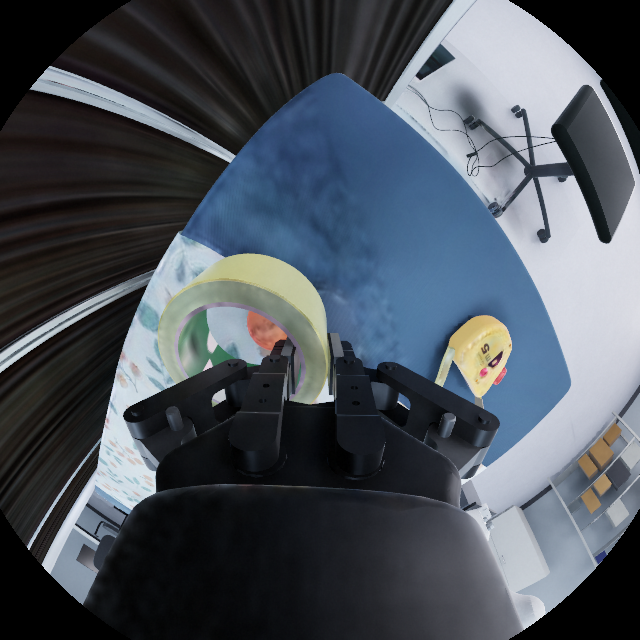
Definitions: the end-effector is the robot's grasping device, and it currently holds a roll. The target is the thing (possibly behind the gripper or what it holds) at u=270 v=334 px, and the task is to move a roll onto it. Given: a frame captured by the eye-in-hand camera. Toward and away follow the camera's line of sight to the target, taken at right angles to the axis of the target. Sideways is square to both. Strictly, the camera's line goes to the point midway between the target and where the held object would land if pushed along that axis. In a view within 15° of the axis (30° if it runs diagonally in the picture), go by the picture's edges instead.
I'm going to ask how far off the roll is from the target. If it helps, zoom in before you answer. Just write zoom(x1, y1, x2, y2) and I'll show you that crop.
zoom(140, 210, 330, 400)
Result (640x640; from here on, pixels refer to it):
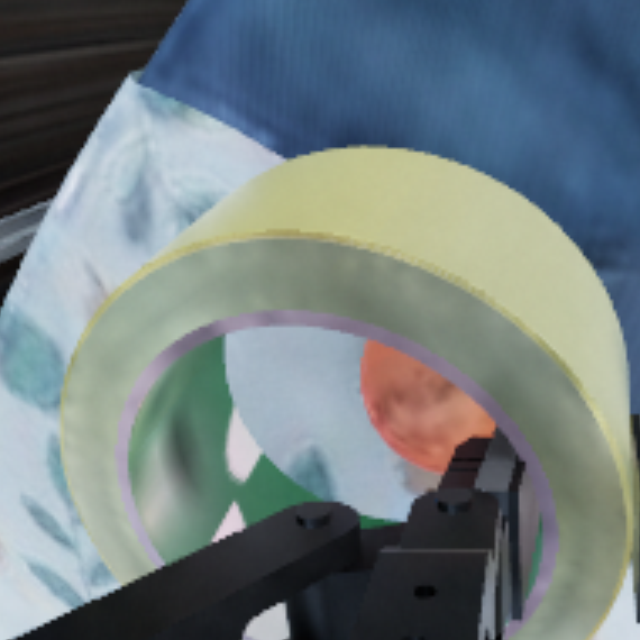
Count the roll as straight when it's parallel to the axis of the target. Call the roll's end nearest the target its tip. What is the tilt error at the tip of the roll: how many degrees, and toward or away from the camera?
6° toward the camera
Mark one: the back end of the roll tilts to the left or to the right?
right
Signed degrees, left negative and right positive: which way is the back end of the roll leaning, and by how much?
+3°
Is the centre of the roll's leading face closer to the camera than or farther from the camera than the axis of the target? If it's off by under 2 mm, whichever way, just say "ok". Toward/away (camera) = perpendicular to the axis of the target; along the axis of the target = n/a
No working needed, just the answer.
closer
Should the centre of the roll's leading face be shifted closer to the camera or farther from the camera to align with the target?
farther
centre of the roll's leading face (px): [384, 384]
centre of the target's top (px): [439, 418]
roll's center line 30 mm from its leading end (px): [349, 465]
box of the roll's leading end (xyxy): [165, 145, 628, 567]
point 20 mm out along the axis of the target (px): [421, 460]
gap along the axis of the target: 8.0 mm
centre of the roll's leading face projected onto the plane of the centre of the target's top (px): [393, 370]
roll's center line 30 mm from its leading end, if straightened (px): [346, 449]
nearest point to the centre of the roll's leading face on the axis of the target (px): [432, 434]
